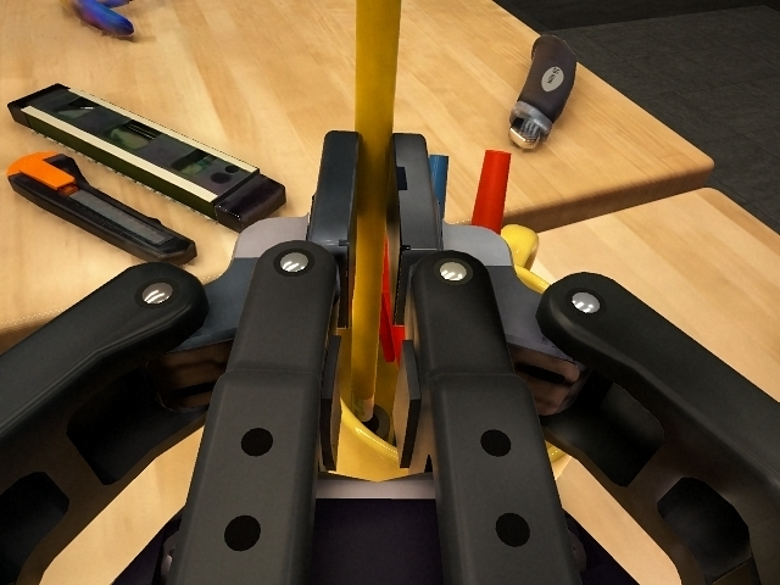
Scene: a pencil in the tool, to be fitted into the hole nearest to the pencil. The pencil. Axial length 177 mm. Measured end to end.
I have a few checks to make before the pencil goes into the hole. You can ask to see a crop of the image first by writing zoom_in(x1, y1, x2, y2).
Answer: zoom_in(300, 340, 430, 470)
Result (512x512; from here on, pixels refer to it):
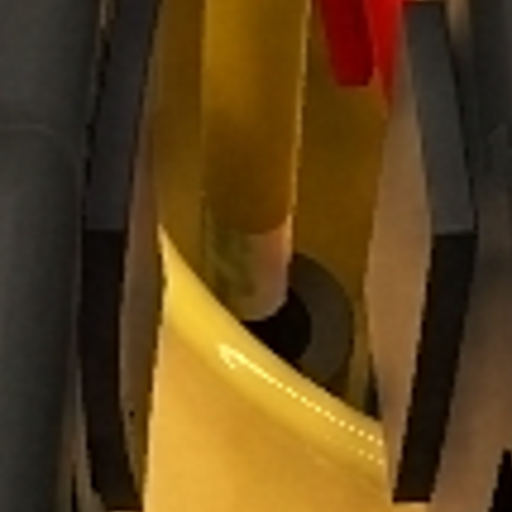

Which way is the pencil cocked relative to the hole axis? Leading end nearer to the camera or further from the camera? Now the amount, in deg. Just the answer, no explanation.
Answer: 1 degree further

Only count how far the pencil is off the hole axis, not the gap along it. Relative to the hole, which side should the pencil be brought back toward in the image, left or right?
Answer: Right

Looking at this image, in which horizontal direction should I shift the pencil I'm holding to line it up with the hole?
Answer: To the right.

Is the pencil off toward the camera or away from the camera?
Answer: toward the camera

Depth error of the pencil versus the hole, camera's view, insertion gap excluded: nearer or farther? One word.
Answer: nearer

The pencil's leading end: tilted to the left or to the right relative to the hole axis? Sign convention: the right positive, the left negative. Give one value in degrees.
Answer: 1

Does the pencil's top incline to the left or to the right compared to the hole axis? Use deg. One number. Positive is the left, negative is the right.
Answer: 1
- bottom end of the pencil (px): (243, 284)
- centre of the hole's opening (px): (266, 321)
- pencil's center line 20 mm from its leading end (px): (249, 155)
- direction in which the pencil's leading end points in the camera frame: [-0.06, 0.68, 0.73]
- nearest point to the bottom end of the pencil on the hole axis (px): (272, 254)
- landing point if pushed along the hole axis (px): (239, 350)
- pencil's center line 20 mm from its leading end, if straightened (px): (251, 153)
